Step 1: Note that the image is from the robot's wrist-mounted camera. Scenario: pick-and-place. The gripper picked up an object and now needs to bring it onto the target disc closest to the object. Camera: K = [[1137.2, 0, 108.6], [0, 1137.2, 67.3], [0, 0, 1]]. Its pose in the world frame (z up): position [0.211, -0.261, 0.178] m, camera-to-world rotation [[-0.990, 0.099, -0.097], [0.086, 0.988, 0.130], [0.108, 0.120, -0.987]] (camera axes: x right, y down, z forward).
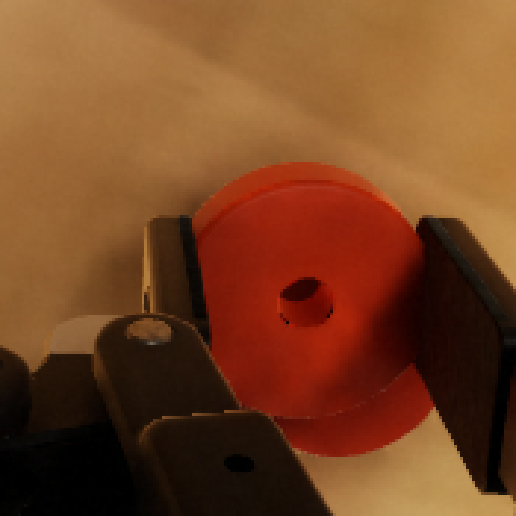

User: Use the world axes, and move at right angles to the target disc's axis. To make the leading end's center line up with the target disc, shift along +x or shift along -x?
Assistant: -x
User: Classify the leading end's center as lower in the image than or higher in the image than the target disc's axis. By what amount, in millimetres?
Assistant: Higher, 13.4 mm
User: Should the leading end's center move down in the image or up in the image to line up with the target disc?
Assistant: Down
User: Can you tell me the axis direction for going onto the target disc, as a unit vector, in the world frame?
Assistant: [0.00, 0.00, -1.00]
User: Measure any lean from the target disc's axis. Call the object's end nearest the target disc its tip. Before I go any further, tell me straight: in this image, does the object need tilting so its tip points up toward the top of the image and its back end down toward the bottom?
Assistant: No
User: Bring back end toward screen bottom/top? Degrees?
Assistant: Toward screen top, 7°
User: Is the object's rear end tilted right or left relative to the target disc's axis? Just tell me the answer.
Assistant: Left
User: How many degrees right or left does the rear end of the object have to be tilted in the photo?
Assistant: 6° right.
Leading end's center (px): (295, 277)
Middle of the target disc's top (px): (346, 347)
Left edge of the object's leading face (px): (172, 275)
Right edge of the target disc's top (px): (461, 342)
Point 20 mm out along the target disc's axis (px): (391, 399)
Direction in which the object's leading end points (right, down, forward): [0.00, -0.24, 0.97]
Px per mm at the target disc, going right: 6.2
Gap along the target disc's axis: 5.4 mm
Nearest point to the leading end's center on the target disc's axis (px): (358, 360)
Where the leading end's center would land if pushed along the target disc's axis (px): (286, 266)
